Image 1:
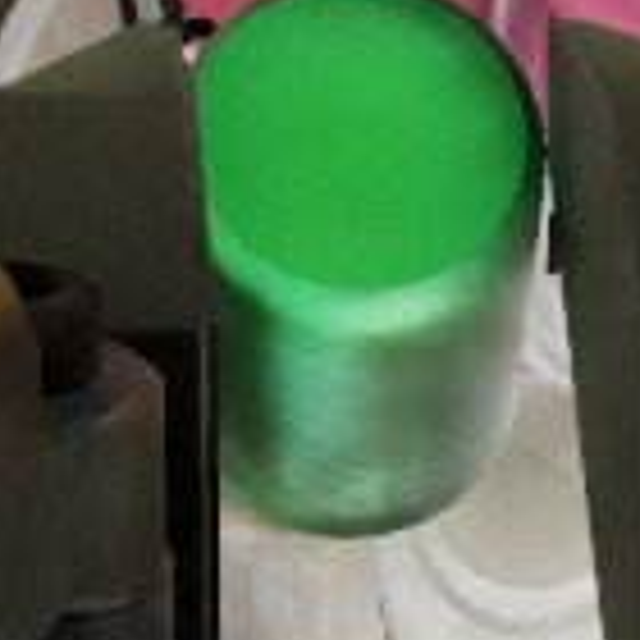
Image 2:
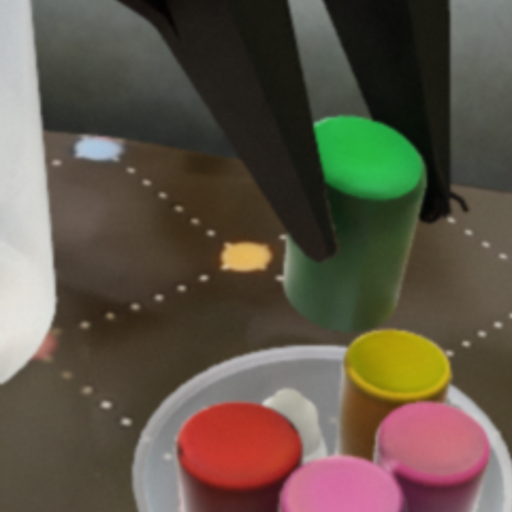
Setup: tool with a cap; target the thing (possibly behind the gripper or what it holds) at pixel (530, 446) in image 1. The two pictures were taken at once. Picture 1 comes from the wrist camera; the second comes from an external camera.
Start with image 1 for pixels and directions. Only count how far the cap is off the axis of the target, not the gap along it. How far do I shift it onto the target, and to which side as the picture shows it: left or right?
8.9 mm to the right

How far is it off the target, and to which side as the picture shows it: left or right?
8.9 mm to the left

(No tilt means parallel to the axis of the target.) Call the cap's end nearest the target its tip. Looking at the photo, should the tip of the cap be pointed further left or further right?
It should be pointed further right.

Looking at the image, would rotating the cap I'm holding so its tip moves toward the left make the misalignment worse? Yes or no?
Yes

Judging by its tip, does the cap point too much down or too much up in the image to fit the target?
down

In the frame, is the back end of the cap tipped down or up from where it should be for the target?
up
